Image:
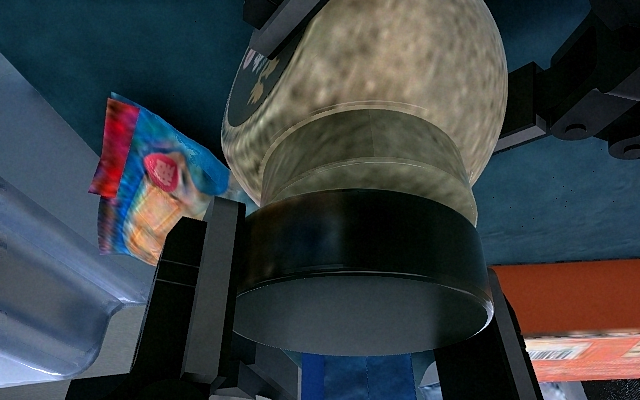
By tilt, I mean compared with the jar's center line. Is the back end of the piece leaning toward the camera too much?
No

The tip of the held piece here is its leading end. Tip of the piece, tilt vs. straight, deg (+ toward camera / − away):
7°

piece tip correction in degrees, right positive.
-3

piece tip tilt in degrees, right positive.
3

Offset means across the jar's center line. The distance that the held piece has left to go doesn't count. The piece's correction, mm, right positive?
3.9 mm

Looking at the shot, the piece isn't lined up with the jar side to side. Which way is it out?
Left

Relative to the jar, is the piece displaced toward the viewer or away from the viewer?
Away from the viewer
